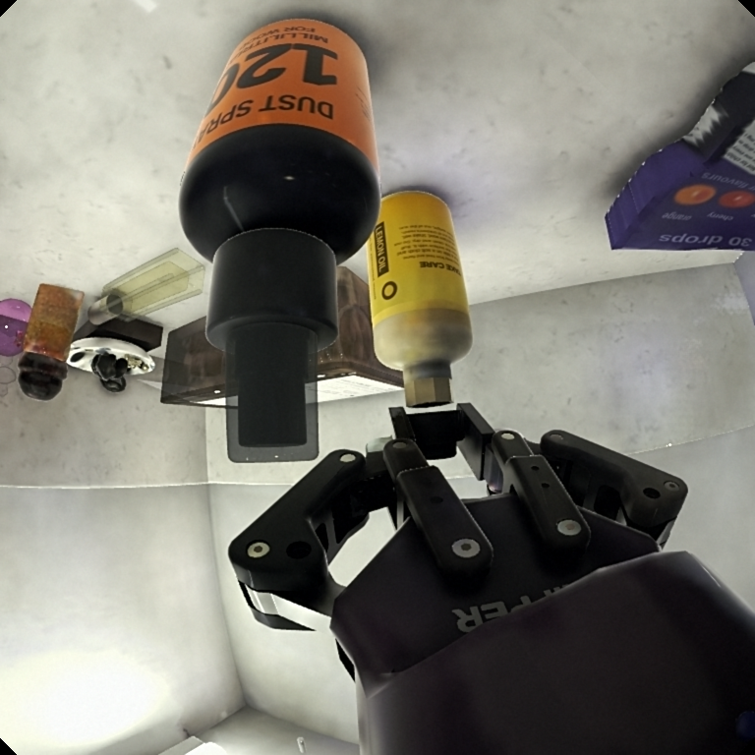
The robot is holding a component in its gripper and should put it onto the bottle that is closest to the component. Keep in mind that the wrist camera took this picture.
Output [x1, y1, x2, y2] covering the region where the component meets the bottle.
[370, 380, 470, 480]
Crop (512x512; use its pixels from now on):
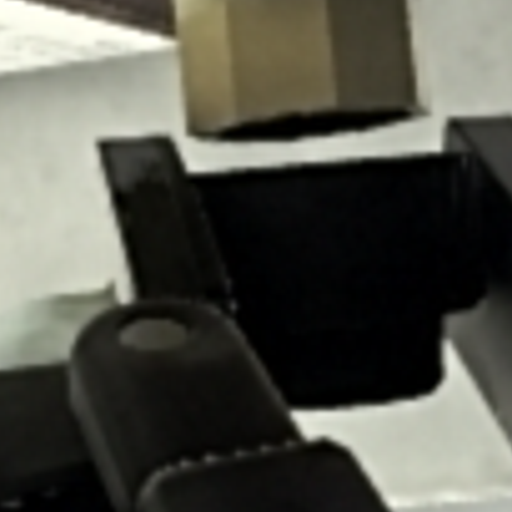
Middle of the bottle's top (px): (310, 125)
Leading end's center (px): (321, 163)
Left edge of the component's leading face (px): (167, 176)
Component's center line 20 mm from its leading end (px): (338, 391)
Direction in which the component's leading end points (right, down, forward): [-0.07, -0.99, 0.12]
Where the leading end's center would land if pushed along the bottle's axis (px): (318, 125)
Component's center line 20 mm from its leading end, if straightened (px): (343, 392)
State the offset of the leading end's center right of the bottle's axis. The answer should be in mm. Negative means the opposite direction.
0.7
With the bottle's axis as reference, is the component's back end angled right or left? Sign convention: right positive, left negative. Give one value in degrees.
-1.3
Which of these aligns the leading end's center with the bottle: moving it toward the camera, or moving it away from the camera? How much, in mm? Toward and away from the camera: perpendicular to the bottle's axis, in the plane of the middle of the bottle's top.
Can't tell exactly from this view: probably between 7.0 mm toward and 8.0 mm away. I'd look again from closer, or from another side.
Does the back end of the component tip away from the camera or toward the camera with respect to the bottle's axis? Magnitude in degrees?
Away, 4.9°
